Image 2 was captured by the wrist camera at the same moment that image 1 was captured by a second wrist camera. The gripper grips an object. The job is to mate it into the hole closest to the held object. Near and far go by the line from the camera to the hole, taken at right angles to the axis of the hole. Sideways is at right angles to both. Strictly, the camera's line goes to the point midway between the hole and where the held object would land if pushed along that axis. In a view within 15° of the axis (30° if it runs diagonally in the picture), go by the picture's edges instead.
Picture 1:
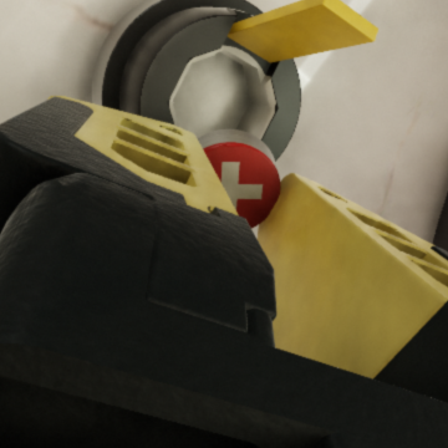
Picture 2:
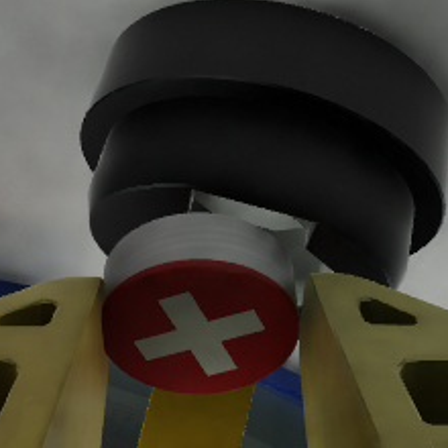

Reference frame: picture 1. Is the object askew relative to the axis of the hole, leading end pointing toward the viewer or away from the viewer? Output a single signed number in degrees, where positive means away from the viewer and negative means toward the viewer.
12

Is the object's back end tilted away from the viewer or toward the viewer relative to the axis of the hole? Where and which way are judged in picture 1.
toward

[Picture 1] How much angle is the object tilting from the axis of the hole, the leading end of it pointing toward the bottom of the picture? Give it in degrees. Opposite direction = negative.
-20

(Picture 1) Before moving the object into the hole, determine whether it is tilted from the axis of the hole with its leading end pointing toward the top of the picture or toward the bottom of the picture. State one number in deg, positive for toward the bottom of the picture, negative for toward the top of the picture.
-20

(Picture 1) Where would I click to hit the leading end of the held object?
(227, 173)

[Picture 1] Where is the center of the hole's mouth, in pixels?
(221, 112)

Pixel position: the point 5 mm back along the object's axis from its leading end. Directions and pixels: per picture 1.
(228, 184)

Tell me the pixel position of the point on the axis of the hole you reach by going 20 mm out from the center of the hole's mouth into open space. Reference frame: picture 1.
(261, 130)

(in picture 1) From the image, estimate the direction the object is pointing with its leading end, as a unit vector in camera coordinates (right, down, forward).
[-0.06, -0.44, 0.90]

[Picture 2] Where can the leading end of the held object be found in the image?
(198, 278)

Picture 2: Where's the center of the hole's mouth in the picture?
(236, 260)

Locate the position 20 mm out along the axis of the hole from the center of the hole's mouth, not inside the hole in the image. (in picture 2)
(199, 414)

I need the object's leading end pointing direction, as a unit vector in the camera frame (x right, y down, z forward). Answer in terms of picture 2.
[0.00, -0.57, 0.82]

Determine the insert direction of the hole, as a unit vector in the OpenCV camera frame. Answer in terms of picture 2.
[0.25, -0.78, 0.57]

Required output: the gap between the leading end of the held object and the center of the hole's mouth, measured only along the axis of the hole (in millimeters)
8.3

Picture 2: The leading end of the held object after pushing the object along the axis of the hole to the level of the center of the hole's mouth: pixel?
(215, 215)

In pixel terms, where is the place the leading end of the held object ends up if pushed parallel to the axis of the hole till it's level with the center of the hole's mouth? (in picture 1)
(213, 163)

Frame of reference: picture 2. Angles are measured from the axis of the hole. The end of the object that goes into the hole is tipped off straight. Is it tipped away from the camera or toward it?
away
